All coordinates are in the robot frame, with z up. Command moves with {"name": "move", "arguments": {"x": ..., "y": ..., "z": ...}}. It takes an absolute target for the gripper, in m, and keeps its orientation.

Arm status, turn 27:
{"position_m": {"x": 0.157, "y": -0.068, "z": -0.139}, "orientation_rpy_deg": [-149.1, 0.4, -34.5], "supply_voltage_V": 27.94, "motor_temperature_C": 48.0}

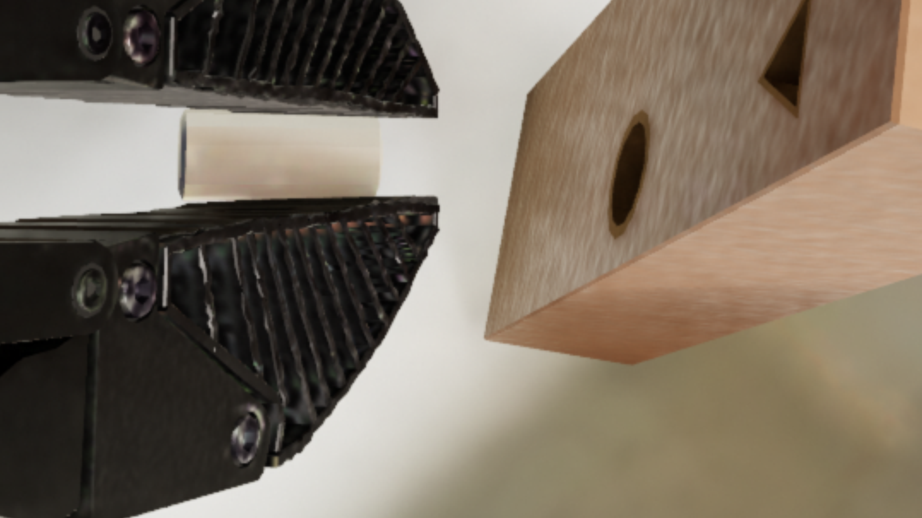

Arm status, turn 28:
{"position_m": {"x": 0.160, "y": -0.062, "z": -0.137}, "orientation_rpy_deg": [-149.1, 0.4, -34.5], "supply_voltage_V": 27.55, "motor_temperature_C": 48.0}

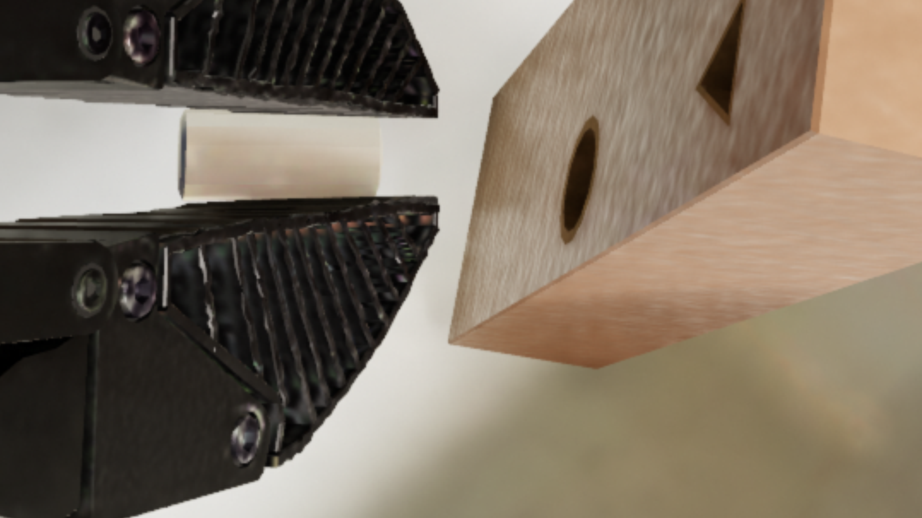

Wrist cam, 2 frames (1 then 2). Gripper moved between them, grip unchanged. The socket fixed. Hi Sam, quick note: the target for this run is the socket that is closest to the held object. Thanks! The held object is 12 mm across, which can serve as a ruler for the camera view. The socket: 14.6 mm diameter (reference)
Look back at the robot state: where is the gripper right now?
{"x": 0.160, "y": -0.062, "z": -0.137}

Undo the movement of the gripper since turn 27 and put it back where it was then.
{"name": "move", "arguments": {"x": 0.157, "y": -0.068, "z": -0.139}}

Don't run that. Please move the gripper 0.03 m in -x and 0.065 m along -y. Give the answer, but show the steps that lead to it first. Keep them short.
Now at {"x": 0.160, "y": -0.062, "z": -0.137}
Move by {"x": -0.030, "y": -0.065, "z": 0.000}
x: 0.160 - 0.030 = 0.130
y: -0.062 - 0.065 = -0.127
z: -0.137 + 0.000 = -0.137
Final answer: {"name": "move", "arguments": {"x": 0.130, "y": -0.127, "z": -0.137}}
